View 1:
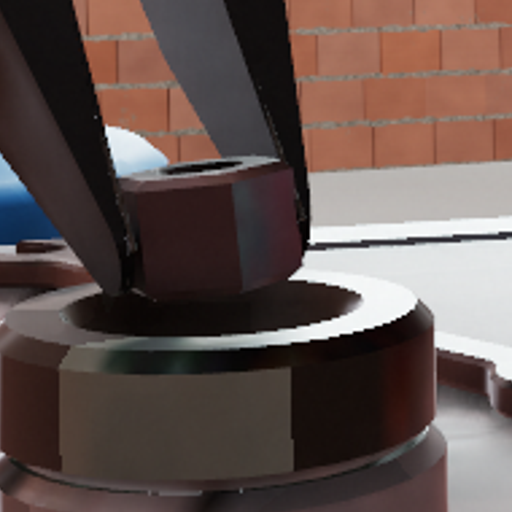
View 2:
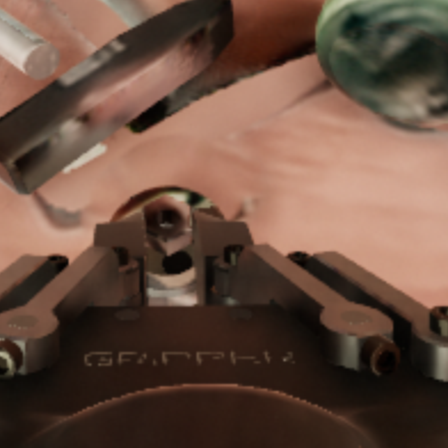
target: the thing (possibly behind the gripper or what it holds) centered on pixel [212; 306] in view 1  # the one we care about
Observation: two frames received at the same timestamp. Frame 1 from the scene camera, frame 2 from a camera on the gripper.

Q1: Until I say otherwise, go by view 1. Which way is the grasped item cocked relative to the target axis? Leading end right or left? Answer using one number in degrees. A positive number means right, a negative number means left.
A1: 5
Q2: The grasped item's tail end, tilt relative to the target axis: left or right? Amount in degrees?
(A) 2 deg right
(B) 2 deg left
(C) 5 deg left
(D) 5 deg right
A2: C
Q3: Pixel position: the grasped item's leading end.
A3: [212, 283]
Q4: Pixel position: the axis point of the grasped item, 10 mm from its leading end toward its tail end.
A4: [199, 167]
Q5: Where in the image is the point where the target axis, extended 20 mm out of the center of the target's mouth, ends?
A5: [207, 73]
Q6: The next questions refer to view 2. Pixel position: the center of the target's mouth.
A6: [167, 236]
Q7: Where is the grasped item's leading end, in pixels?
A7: [166, 233]
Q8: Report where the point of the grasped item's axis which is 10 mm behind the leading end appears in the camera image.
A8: [166, 216]
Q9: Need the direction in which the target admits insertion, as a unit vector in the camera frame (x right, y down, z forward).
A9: [0.09, 0.66, 0.75]
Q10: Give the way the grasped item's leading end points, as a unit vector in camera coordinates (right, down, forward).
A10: [0.01, 0.63, 0.77]
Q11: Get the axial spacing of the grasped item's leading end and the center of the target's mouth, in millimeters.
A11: 1.9 mm
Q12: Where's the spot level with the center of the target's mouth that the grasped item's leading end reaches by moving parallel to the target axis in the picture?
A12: [166, 236]
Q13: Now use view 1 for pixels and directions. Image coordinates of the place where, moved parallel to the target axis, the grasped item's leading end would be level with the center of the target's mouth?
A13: [213, 306]
